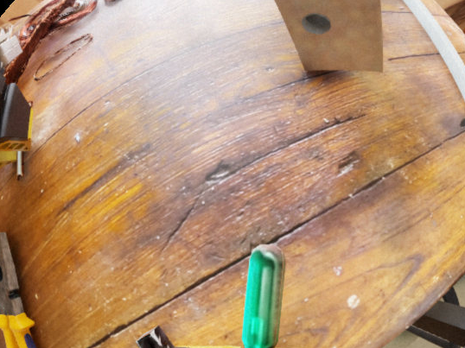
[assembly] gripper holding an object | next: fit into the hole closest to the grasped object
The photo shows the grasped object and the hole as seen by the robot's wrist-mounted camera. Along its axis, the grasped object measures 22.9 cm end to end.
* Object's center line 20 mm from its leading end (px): (265, 284)
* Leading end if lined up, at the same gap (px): (269, 245)

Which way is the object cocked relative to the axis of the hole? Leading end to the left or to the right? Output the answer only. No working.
Left

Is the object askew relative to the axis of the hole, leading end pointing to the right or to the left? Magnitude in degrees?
5° left

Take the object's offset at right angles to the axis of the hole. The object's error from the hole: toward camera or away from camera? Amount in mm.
Away from camera, 6.7 mm.
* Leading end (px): (269, 245)
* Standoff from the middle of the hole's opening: 160.5 mm
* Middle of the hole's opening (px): (316, 24)

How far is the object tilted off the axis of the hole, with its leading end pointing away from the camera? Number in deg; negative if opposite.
+7

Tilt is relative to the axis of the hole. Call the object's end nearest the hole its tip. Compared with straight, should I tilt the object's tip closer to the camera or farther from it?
Closer to the camera.
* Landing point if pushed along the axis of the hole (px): (314, 30)
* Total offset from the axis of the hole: 6.7 mm
